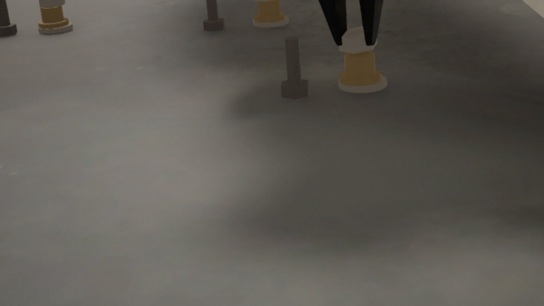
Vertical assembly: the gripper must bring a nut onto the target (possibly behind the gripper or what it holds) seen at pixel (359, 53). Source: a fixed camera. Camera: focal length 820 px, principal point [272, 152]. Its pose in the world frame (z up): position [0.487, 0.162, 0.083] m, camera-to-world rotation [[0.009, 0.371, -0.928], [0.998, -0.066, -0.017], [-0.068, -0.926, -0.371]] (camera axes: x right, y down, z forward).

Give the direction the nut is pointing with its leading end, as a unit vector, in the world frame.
[-0.05, 0.09, -0.99]
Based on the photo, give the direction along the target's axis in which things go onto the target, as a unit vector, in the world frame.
[0.00, 0.00, -1.00]
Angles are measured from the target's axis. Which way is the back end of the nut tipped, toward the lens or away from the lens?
Toward the lens
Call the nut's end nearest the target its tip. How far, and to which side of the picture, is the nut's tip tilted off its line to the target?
5° to the right
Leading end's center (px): [358, 47]
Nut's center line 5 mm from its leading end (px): [356, 32]
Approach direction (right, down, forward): [0.07, 0.93, 0.37]
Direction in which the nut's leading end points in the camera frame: [0.15, 0.90, 0.41]
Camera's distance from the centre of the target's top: 27.3 cm
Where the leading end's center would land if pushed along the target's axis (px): [358, 53]
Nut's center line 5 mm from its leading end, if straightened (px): [357, 32]
